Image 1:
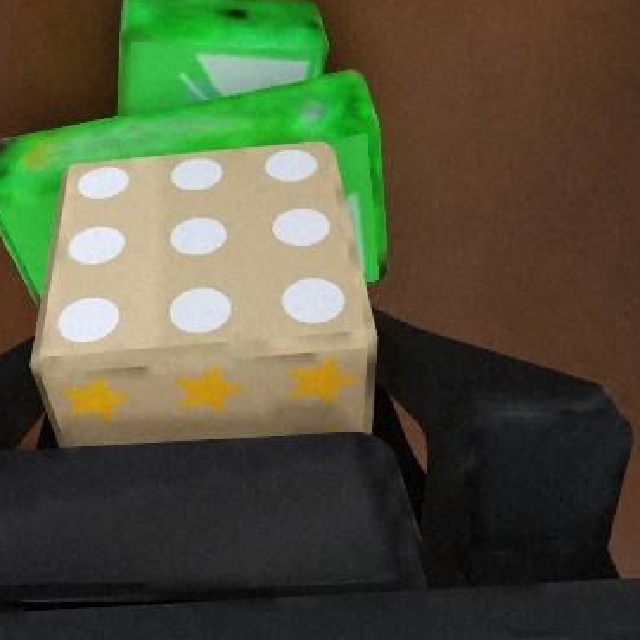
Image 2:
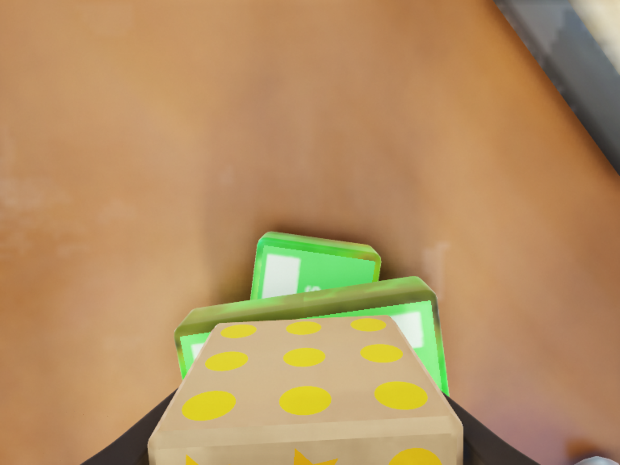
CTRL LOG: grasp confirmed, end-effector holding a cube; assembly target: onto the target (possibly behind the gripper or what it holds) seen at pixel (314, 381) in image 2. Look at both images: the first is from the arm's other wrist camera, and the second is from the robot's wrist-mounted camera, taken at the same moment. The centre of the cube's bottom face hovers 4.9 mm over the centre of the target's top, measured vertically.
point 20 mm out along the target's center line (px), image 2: (316, 419)
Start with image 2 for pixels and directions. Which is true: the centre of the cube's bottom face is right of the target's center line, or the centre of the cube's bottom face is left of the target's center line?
left
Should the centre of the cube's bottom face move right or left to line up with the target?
right
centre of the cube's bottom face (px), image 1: (208, 248)
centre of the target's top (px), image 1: (198, 246)
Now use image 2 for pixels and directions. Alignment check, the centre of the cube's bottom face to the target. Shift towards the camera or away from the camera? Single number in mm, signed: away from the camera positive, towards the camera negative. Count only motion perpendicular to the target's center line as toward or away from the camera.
-3.6
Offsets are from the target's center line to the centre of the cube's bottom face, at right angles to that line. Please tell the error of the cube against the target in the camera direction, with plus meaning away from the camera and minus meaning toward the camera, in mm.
+3.6 mm
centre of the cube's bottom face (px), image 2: (307, 400)
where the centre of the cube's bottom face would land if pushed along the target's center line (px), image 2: (307, 392)
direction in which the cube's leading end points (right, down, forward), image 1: [-0.03, -0.68, 0.73]
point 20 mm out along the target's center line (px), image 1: (201, 310)
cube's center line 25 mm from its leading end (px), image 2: (309, 457)
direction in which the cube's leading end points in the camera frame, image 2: [-0.02, -0.14, 0.99]
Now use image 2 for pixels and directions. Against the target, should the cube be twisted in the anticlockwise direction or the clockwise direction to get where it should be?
anticlockwise
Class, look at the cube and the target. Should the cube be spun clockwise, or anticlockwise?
anticlockwise
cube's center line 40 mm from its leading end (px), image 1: (214, 393)
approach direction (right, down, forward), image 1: [-0.05, -0.68, 0.73]
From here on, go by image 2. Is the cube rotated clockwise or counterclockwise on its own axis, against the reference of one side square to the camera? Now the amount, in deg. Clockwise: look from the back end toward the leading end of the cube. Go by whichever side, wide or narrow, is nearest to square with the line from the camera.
counterclockwise, 1°
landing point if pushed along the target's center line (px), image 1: (207, 233)
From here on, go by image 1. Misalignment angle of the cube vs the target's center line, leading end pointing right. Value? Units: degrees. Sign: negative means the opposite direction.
1
